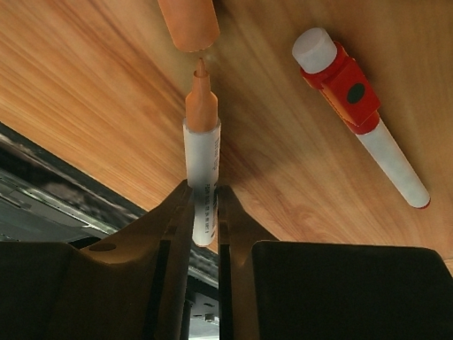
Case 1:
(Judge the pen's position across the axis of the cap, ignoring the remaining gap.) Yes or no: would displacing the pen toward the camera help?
No
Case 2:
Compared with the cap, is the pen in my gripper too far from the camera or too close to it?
It's too close to the camera.
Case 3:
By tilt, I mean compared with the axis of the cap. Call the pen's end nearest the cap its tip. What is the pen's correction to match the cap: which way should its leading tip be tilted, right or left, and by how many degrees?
Left, 15 degrees
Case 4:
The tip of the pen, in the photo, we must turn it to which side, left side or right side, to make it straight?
left
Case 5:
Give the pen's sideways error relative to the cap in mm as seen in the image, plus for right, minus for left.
-0.6 mm
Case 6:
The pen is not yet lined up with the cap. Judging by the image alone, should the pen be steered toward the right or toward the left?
Toward the right
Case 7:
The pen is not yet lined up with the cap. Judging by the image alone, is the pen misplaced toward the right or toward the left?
Toward the left
